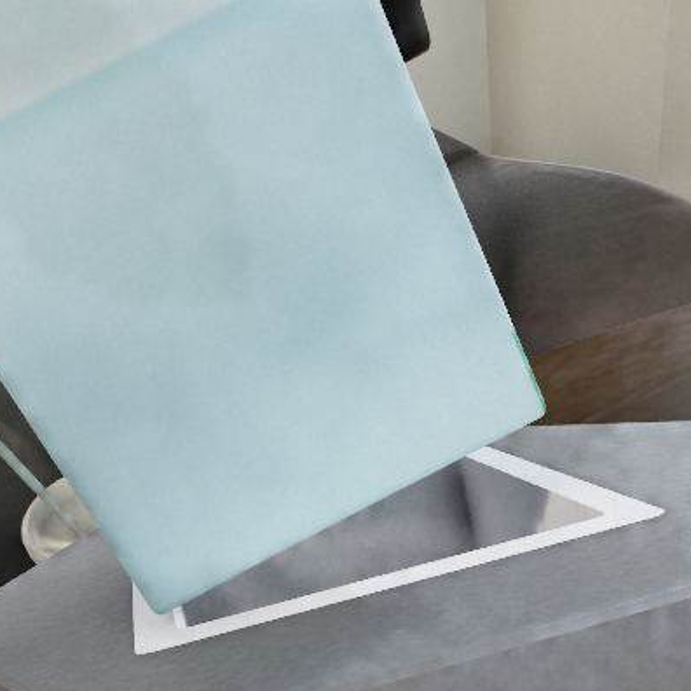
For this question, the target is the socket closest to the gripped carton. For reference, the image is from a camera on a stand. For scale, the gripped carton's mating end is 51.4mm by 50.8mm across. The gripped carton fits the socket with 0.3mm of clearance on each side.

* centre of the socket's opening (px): [345, 524]
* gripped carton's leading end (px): [307, 457]
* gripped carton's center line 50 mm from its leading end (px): [124, 104]
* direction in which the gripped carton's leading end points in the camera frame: [0.45, 0.81, 0.37]
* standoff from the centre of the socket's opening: 10.4 mm
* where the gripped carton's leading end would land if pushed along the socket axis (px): [323, 529]
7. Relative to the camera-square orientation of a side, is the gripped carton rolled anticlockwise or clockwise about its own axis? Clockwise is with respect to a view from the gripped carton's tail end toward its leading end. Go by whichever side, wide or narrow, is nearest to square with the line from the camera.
anticlockwise
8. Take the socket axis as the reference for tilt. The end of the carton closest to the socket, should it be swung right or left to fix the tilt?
It should be swung left.
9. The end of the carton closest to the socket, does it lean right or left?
It leans right.
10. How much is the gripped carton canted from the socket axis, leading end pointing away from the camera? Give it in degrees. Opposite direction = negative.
+11
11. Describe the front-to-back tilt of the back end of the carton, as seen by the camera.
Leaning toward the camera
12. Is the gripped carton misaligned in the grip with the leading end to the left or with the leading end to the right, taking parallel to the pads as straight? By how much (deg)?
right, 1 deg
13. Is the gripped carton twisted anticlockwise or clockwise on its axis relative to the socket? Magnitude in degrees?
clockwise, 1 deg
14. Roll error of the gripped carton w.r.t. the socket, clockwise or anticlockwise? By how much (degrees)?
clockwise, 1 deg
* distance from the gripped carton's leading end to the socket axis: 3.1 mm
